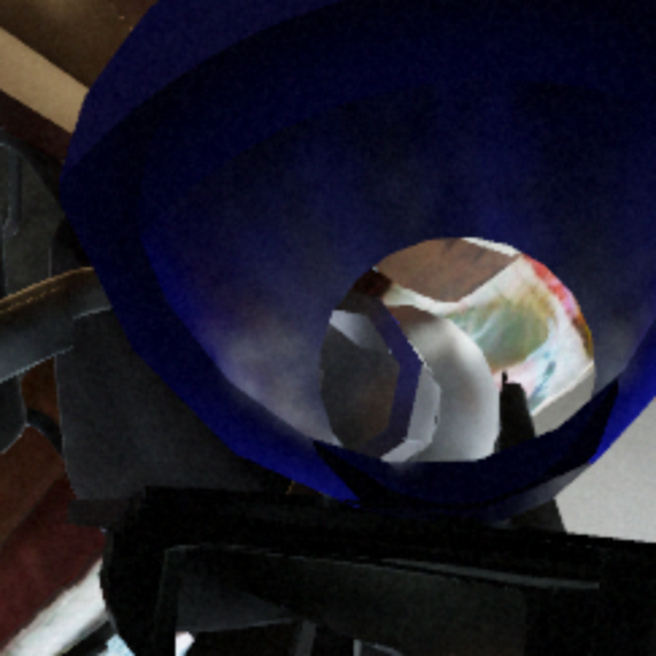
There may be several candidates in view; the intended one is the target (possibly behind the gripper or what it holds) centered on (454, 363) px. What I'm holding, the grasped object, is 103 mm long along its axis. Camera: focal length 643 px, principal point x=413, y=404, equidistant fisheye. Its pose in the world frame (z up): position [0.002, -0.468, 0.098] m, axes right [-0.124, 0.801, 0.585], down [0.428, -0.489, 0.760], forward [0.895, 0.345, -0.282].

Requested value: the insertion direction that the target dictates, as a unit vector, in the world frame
[-0.95, -0.32, 0.04]
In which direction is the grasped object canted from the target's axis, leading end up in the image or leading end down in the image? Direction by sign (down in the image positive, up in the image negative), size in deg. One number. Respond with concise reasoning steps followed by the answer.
Leading end at x=321, y=382
50 mm back along its center line: x=410, y=417
If it were straight, that would be at x=411, y=470
The difference has a component of 52.0 px up in the image
At about 6.89 px/mm, that's 52.0 / 6.89 = 7.5 mm
Its rear end leans asin(7.5 / 50) = 9° that way, so its leading end points down in the image
=> 9
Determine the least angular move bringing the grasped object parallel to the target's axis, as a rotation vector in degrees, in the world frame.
[2, -7, -5]
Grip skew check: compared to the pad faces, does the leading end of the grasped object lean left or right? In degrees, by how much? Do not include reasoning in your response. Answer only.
1° left
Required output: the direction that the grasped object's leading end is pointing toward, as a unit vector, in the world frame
[-0.90, -0.40, 0.16]
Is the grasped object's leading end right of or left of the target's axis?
left
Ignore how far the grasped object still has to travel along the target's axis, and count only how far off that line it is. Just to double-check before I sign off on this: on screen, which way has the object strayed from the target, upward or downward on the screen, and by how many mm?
Upward, 1.1 mm
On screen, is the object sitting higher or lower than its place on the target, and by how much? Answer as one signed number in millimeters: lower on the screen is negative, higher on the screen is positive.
+1.1 mm
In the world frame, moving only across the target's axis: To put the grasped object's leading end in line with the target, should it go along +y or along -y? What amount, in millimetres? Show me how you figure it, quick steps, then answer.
Move right ≈ 9.4 mm, along [-0.24, 0.77, 0.59]
Move down in the image ≈ 1.1 mm, along [0.22, -0.55, 0.80]
y: 9.4 × 0.77 + 1.1 × -0.55 = 6.6 mm
=> 6.6 mm +y
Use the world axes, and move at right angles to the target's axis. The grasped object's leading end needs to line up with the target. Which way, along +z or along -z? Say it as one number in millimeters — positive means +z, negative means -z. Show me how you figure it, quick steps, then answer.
Move right ≈ 9.4 mm, along [-0.24, 0.77, 0.59]
Move down in the image ≈ 1.1 mm, along [0.22, -0.55, 0.80]
z: 9.4 × 0.59 + 1.1 × 0.8 = 6.4 mm
=> 6.4
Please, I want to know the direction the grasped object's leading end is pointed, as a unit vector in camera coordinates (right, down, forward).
[-0.12, -0.07, -0.99]
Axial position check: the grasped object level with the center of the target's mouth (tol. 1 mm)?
no
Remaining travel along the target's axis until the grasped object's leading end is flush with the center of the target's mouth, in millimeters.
7.2 mm
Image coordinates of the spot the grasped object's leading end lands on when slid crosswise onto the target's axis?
x=461, y=394
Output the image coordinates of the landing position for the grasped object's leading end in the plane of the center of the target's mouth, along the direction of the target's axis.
x=289, y=351
